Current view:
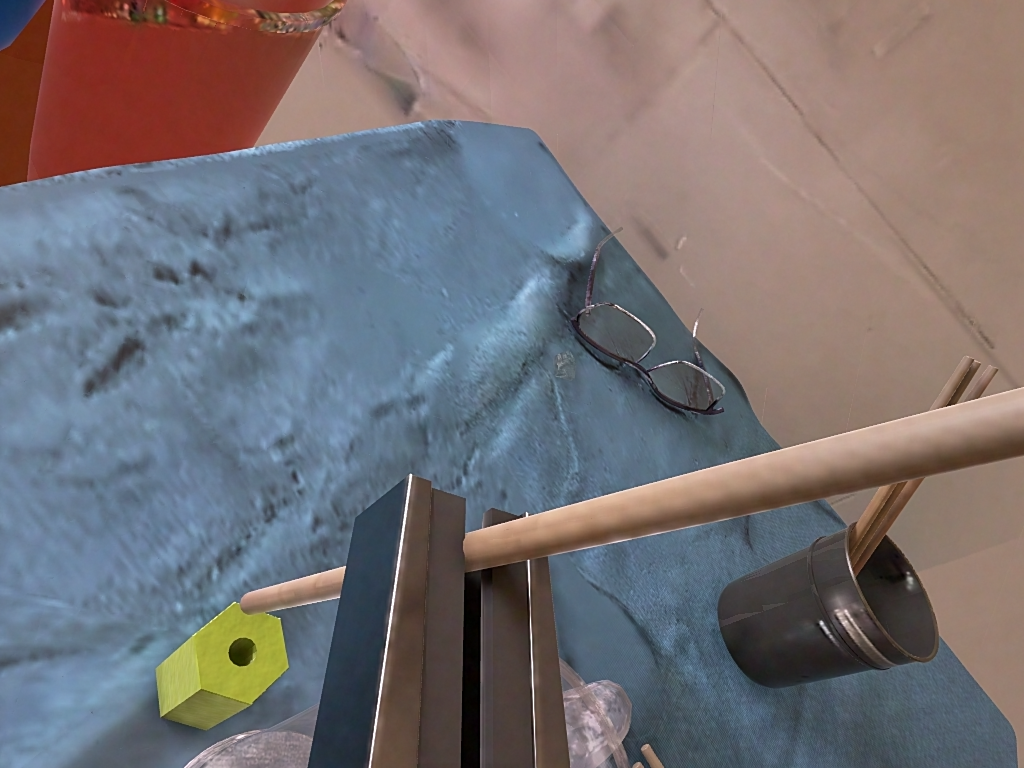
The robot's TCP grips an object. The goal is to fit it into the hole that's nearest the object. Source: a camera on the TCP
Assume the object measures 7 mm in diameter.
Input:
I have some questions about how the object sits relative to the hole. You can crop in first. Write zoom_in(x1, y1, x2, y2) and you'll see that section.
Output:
zoom_in(150, 540, 320, 710)
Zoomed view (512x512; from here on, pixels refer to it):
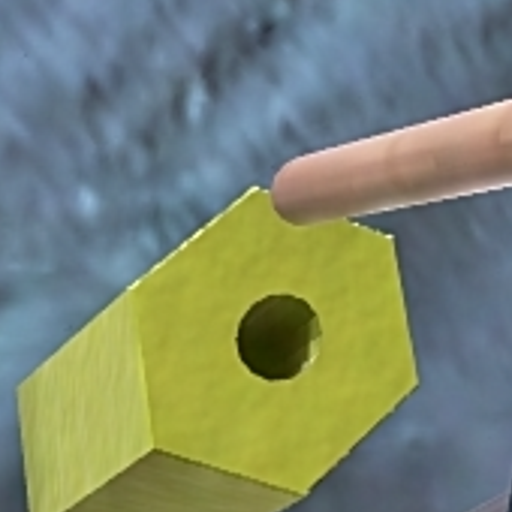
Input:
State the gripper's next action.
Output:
Swing the object's rear end 12 deg up in the image, pivoting on its leading end. Shift the object 8 mm right and 7 mm down in the image. Then guide it straight in.
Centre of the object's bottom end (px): (303,191)
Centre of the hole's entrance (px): (279,336)
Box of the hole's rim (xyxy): [236, 293, 321, 380]
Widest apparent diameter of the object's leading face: 72 px
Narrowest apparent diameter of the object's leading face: 65 px
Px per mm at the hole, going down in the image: 9.5
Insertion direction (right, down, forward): [-0.59, 0.49, 0.64]
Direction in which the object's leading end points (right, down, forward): [-0.59, 0.31, 0.75]
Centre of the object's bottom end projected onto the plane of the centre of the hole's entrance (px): (225,257)
